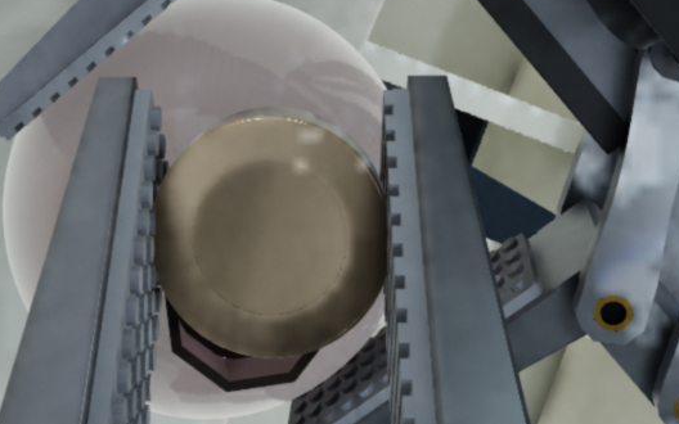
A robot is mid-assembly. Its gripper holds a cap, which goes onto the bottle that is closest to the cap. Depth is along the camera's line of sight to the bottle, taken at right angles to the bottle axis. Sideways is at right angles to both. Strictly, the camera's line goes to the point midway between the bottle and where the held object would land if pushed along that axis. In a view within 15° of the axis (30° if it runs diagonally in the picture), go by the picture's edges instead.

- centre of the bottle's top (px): (251, 305)
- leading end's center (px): (275, 217)
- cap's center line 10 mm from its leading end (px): (271, 231)
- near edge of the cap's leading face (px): (228, 115)
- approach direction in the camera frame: [-0.08, -0.05, 1.00]
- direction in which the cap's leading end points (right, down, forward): [0.08, 0.00, 1.00]
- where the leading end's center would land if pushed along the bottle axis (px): (272, 213)
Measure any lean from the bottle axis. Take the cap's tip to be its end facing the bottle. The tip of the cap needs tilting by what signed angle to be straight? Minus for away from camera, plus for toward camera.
+6°
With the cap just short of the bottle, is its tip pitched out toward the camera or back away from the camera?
Back away from the camera
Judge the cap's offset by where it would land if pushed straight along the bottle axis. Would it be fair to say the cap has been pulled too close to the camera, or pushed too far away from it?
pulled
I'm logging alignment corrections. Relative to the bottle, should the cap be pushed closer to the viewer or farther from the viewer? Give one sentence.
It should be pushed farther from the viewer.
